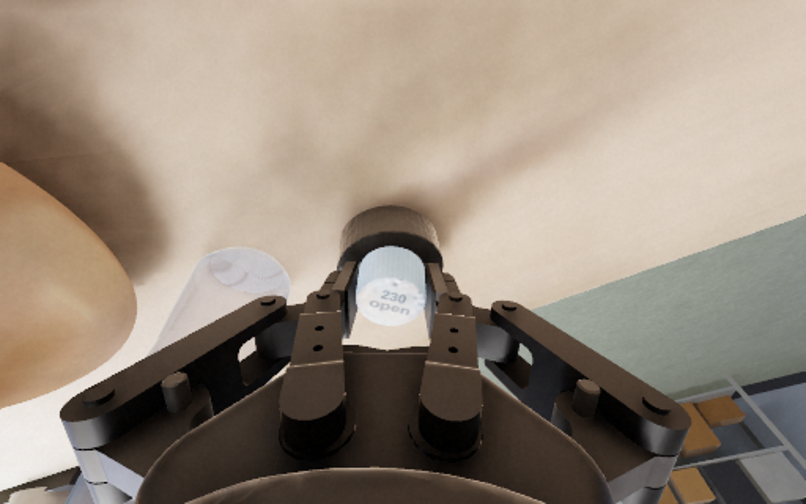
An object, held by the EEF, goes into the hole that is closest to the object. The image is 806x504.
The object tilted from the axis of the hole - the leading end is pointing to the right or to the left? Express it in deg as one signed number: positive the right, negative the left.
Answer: 5.1
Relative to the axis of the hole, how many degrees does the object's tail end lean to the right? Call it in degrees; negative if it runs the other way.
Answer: -5.1
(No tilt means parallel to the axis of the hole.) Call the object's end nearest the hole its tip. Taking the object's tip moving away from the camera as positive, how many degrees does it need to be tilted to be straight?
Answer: -7.8°
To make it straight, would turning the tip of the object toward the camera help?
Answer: Yes
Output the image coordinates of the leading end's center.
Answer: [392, 272]
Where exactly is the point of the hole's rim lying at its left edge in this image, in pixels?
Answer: [357, 275]
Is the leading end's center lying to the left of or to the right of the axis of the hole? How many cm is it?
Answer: right, 0.1 cm
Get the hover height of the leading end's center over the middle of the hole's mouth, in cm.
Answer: 0.4 cm
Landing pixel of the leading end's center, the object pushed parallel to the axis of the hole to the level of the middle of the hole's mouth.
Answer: [391, 267]
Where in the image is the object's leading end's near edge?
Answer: [390, 245]
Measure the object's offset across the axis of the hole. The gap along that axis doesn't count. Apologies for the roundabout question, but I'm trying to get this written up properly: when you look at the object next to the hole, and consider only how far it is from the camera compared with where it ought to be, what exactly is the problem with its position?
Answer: It's too close to the camera
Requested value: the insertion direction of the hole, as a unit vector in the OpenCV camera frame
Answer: [-0.09, -0.69, 0.72]
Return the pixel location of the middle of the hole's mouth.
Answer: [391, 272]
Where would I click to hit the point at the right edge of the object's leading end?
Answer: [424, 270]
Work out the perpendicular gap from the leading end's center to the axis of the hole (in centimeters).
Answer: 0.4 cm
